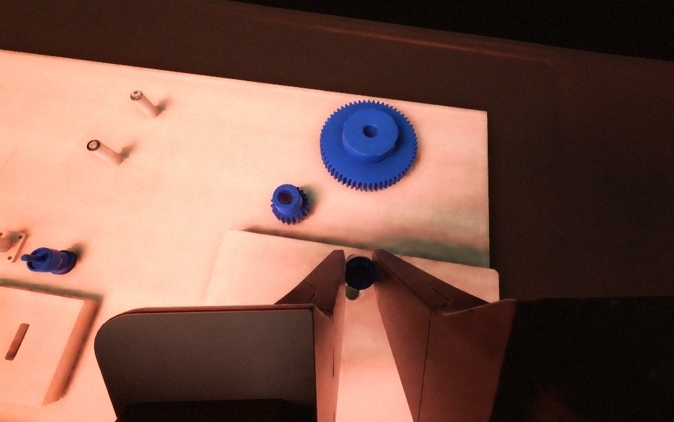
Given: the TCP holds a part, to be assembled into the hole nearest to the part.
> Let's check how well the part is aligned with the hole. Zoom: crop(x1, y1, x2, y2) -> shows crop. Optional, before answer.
crop(290, 220, 400, 330)
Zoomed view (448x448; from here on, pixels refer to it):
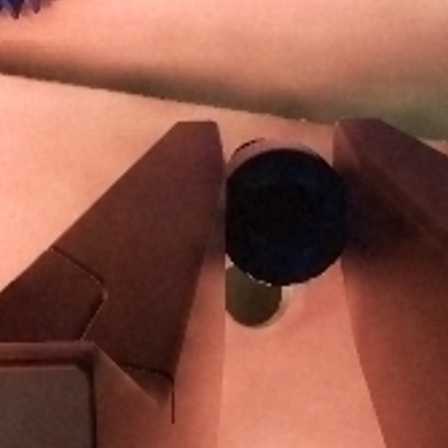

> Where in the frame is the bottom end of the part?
[260, 173]

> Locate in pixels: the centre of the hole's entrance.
[255, 289]

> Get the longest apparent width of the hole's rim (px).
73

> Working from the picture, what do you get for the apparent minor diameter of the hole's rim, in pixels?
69

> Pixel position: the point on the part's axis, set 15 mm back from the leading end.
[271, 194]

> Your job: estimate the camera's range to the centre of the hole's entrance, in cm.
14.7 cm

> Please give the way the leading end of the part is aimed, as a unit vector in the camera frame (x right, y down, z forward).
[-0.02, 0.04, 1.00]

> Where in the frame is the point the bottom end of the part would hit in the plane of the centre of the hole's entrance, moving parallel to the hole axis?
[252, 188]

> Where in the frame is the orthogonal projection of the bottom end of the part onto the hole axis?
[264, 286]

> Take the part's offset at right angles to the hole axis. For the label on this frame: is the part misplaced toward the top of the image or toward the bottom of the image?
Top

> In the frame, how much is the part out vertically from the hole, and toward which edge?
12.6 mm, toward the top edge

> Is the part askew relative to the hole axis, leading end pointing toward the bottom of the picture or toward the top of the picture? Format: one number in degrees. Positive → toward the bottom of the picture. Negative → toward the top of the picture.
-15

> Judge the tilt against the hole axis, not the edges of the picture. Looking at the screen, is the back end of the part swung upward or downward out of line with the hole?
downward

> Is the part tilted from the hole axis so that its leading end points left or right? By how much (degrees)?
1 degree left
